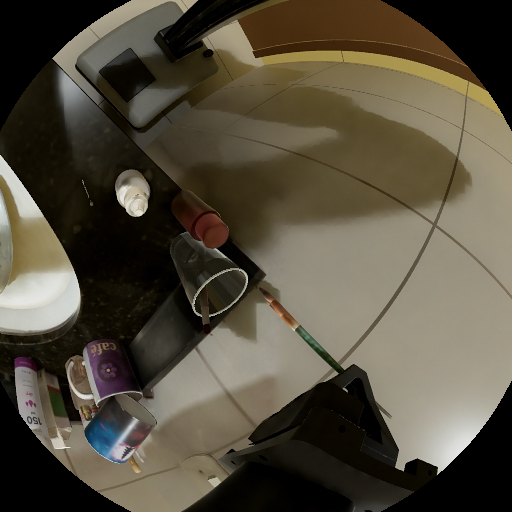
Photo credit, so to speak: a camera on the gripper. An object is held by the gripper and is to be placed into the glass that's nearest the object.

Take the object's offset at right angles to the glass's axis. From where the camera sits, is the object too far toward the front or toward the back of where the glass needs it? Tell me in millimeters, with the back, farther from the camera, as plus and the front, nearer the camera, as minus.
-13.6 mm
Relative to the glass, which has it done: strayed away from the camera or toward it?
toward
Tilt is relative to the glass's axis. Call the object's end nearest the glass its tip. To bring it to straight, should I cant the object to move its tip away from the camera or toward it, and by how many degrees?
Tip toward the camera, 5°
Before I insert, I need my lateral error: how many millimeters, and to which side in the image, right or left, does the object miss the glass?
32.0 mm, right
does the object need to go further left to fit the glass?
yes
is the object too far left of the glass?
no
